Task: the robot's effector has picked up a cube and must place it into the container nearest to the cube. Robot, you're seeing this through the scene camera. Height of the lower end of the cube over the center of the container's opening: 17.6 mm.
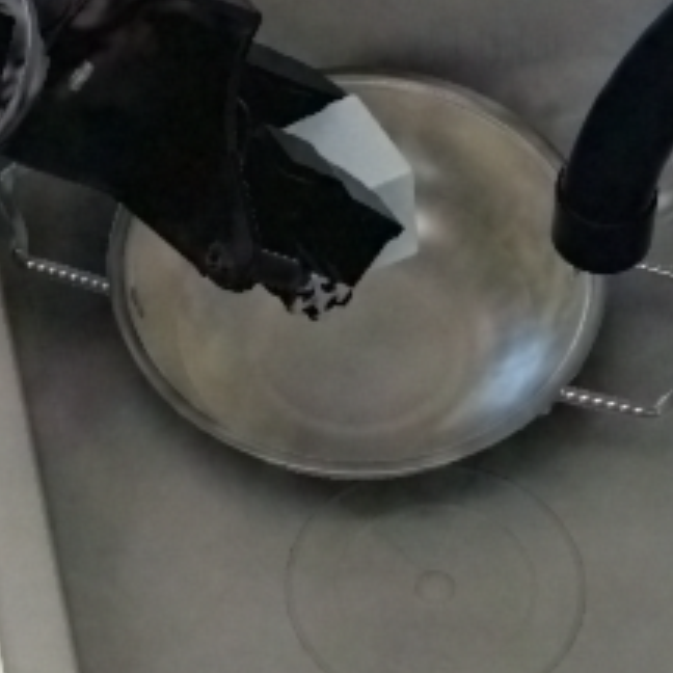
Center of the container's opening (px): (356, 265)
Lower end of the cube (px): (339, 238)
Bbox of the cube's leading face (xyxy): [257, 178, 423, 299]
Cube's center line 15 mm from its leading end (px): (333, 184)
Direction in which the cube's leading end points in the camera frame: [0.13, 0.72, 0.68]
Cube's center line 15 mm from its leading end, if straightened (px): (341, 194)
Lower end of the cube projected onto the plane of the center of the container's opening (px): (338, 289)
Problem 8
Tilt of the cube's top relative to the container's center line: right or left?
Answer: Left
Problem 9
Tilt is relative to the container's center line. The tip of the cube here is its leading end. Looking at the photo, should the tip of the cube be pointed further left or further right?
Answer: It should be pointed further left.
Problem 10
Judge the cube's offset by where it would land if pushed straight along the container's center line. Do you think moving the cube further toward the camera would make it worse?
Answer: Yes
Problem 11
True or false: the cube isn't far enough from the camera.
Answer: True
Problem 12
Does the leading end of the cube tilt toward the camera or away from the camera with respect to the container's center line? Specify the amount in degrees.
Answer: 9.6° toward
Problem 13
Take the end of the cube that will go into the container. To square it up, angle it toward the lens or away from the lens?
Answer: Away from the lens
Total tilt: 11.2°
